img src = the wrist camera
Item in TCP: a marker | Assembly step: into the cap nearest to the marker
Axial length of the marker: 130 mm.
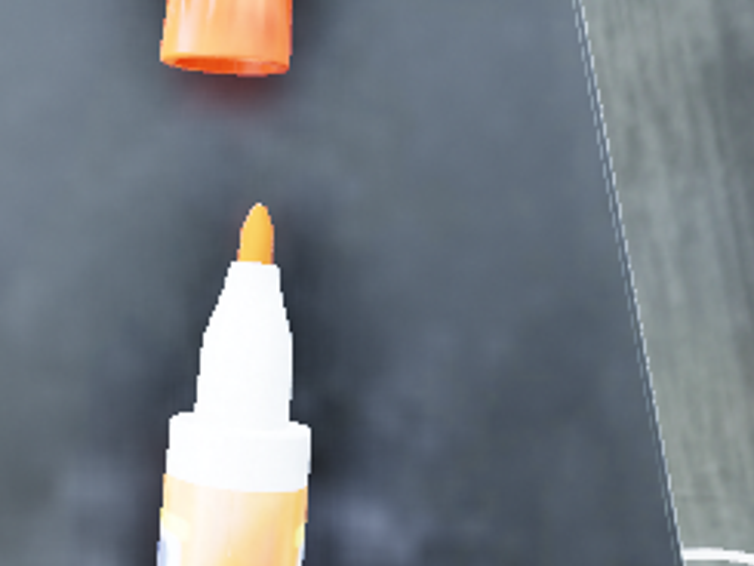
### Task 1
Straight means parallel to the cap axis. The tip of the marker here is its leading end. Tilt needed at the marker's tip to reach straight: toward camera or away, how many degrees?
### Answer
Toward, 5.8°

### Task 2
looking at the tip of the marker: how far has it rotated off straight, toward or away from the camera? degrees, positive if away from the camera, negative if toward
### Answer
+5.8°

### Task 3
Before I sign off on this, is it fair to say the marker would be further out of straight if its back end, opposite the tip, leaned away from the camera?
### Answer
No

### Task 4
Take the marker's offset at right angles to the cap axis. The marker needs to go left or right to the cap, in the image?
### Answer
Left
